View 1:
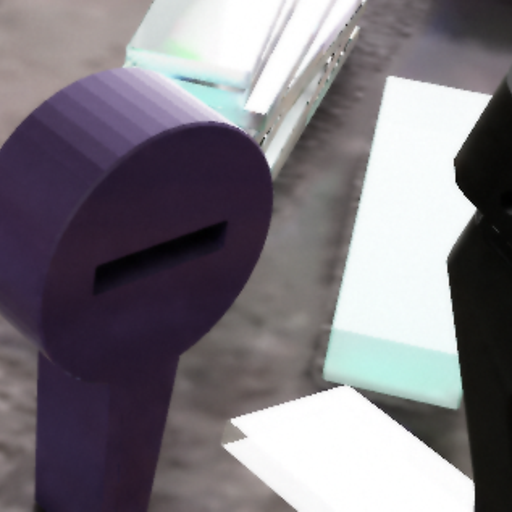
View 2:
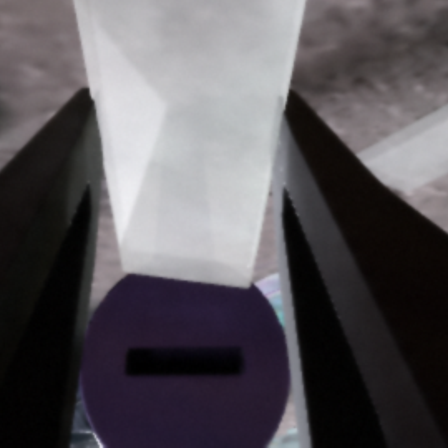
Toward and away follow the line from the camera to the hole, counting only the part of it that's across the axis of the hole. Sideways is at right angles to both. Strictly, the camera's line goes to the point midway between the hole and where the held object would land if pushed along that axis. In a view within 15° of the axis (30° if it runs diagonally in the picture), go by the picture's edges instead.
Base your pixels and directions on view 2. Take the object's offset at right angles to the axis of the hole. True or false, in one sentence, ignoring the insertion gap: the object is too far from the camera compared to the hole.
True, it is too far from the camera.
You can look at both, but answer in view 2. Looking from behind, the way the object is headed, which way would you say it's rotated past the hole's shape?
Clockwise.
